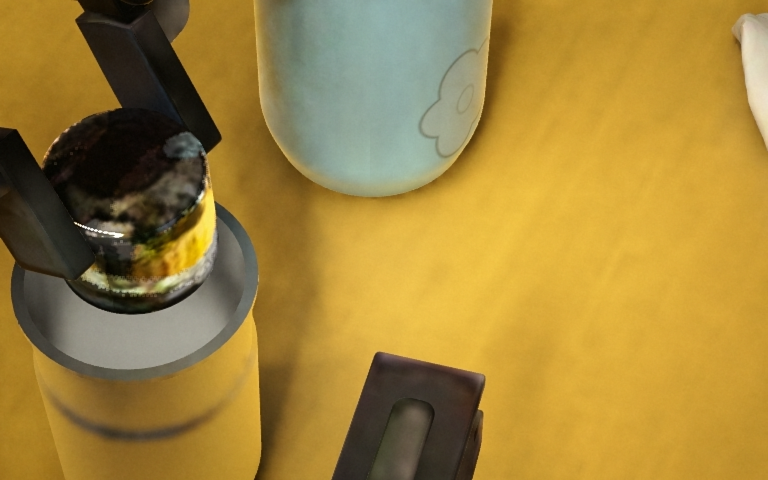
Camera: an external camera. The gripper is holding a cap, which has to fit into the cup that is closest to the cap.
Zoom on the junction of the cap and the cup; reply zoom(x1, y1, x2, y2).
zoom(0, 10, 470, 480)
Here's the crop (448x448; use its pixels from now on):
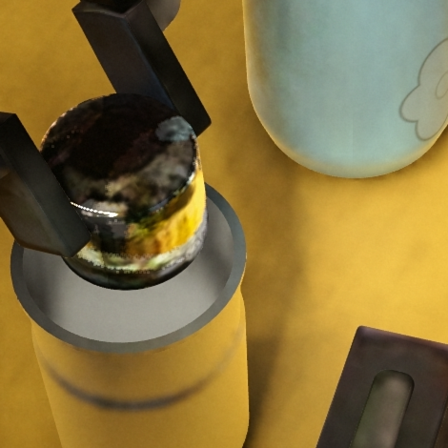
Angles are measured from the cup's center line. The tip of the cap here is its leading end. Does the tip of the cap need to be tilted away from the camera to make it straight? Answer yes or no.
no
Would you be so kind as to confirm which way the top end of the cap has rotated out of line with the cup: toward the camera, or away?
Toward
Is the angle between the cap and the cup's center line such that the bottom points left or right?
right
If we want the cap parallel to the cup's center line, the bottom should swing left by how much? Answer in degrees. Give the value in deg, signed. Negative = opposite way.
+2
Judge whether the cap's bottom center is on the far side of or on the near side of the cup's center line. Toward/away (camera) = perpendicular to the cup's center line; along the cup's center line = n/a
far side
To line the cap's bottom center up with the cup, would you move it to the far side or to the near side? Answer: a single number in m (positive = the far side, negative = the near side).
-0.0033
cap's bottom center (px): [132, 227]
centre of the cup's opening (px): [128, 256]
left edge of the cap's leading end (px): [55, 241]
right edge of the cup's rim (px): [233, 240]
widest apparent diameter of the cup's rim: 211 px
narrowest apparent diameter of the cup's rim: 167 px
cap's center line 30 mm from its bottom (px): [115, 152]
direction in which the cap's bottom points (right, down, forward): [0.02, 0.57, 0.82]
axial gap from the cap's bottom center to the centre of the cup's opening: 0.0072 m
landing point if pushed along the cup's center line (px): [135, 244]
